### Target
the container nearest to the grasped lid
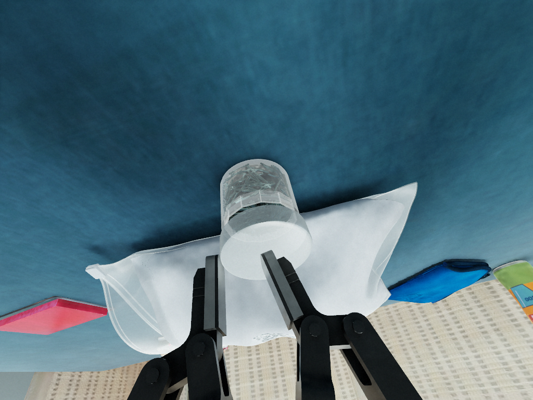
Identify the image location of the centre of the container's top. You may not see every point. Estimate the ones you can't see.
[261, 224]

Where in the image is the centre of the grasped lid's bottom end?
[264, 238]

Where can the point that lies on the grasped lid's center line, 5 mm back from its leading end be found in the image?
[265, 244]

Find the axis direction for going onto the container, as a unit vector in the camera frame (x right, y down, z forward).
[-0.15, -0.77, 0.62]

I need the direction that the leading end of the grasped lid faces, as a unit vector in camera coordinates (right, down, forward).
[-0.16, -0.64, 0.75]

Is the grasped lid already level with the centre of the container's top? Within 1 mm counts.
No

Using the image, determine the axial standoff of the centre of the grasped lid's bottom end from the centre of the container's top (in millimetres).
11.8 mm

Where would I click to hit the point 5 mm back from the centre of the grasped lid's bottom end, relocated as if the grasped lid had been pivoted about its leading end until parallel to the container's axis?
[265, 245]

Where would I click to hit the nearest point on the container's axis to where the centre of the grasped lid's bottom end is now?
[263, 239]

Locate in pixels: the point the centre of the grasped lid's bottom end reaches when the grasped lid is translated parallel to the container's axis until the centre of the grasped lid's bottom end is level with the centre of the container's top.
[261, 222]

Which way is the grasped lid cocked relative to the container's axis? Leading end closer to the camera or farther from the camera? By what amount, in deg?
Farther, 10 degrees

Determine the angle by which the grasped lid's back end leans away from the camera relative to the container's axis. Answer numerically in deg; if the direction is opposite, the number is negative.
-10

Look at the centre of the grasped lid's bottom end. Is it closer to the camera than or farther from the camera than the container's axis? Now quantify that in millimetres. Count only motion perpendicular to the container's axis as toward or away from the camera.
Closer, 1.8 mm

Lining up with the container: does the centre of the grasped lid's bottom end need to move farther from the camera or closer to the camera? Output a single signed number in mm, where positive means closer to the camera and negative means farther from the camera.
-1.8
